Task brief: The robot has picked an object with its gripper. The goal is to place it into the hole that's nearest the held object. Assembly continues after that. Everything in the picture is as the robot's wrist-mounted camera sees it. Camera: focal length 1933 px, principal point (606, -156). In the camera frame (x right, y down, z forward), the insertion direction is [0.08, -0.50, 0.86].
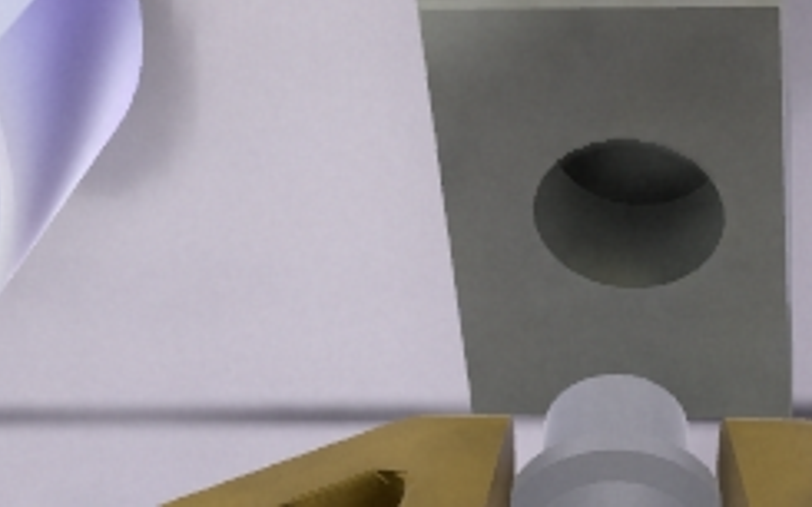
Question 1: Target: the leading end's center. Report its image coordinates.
(616, 430)

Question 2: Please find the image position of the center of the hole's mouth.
(628, 215)

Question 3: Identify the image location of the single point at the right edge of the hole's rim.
(724, 226)

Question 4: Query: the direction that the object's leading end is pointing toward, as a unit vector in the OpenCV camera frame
[0.01, -0.44, 0.90]

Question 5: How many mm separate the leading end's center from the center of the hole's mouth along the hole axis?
20.1 mm

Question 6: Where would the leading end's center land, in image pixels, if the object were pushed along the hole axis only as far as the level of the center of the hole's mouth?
(640, 178)

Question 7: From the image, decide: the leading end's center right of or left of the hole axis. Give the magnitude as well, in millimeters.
right, 0.5 mm

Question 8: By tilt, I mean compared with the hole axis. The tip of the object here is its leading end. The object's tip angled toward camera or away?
away

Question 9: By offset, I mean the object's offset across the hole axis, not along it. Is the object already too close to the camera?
Yes

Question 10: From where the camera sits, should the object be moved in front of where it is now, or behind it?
behind

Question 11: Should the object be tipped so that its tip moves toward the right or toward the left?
Its tip should move toward the right.
